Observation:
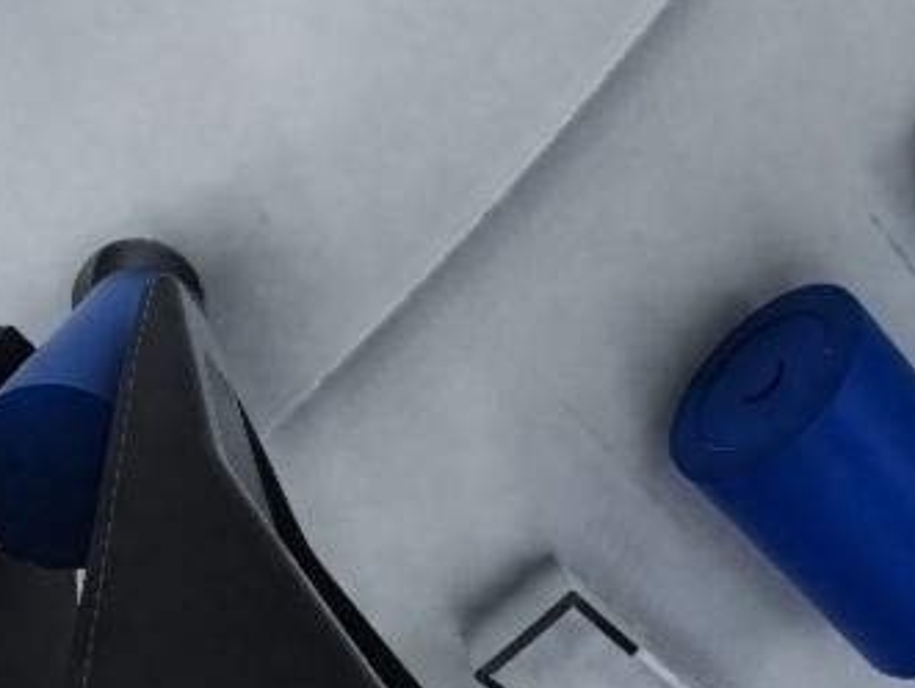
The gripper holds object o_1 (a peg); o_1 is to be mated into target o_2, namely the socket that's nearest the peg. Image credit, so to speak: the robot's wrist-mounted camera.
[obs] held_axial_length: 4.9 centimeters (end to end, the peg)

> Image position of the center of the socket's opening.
[137, 304]
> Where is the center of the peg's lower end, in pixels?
[144, 328]
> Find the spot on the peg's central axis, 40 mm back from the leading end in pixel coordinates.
[76, 442]
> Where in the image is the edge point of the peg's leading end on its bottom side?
[143, 389]
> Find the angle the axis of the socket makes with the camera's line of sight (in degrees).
15°
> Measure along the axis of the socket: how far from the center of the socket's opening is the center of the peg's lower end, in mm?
Unclear from nearly end-on: probably 0 to 9 mm. A side view would help.
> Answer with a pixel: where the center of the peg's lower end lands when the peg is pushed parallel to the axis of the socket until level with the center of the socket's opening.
[146, 324]
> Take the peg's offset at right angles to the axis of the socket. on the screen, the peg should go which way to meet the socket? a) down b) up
b
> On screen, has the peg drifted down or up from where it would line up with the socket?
Down
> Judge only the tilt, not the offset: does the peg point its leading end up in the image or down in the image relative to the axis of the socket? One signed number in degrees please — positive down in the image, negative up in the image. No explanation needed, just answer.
-1
